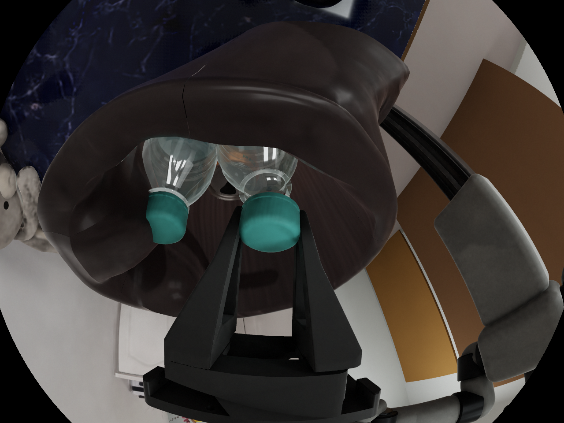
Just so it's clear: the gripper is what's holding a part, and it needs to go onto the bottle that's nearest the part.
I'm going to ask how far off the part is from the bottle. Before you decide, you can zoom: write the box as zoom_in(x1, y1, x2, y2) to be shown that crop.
zoom_in(220, 160, 330, 270)
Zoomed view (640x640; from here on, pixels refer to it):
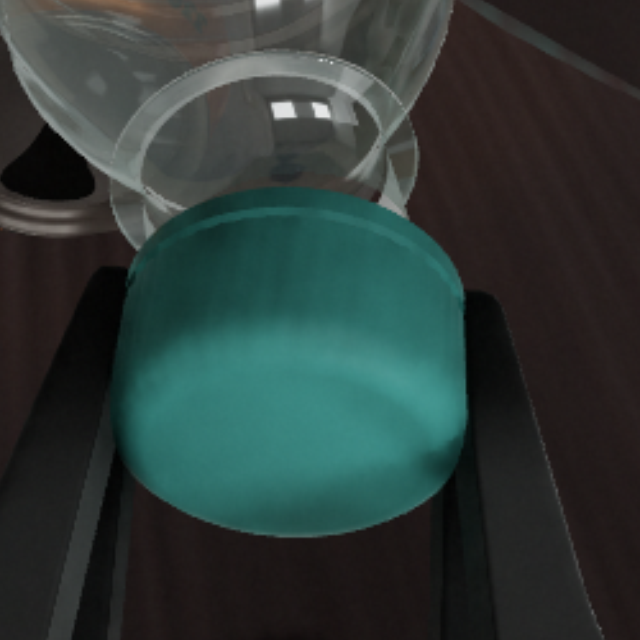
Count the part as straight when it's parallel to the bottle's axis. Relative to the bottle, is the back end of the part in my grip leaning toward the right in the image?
No
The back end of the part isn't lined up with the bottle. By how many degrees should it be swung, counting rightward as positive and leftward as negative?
+12°
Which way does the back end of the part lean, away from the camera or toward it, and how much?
Toward the camera, 2 degrees.
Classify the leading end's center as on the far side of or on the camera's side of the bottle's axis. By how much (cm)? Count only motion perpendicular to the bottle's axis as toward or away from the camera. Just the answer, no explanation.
0.0 cm
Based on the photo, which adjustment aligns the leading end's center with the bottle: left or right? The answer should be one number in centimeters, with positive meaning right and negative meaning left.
0.0
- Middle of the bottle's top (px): [266, 184]
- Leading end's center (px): [294, 307]
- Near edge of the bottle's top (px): [241, 62]
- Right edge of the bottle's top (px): [420, 152]
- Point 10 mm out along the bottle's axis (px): [281, 254]
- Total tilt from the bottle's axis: 12 degrees
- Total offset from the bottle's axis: 0.0 cm
